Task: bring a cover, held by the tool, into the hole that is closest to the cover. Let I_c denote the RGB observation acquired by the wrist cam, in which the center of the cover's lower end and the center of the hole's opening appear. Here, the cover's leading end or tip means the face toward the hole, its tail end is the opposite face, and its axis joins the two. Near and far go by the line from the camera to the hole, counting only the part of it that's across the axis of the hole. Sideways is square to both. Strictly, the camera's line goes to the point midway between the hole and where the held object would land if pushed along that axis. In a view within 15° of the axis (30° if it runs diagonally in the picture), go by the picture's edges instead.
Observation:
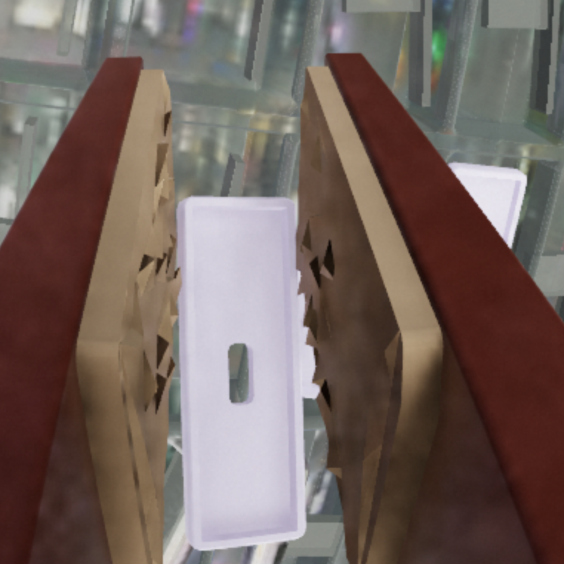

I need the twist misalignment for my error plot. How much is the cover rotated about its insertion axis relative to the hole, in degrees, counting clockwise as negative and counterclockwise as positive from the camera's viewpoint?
3.5°

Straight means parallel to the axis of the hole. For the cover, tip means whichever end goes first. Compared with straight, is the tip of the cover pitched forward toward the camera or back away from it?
The tip is pitched back away from the camera.

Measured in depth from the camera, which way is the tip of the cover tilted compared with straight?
Away from the camera

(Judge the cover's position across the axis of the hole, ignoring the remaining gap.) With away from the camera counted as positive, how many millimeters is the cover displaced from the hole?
2.0 mm

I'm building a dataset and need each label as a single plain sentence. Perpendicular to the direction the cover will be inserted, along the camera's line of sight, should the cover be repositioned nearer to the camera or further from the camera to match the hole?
It should be repositioned nearer to the camera.
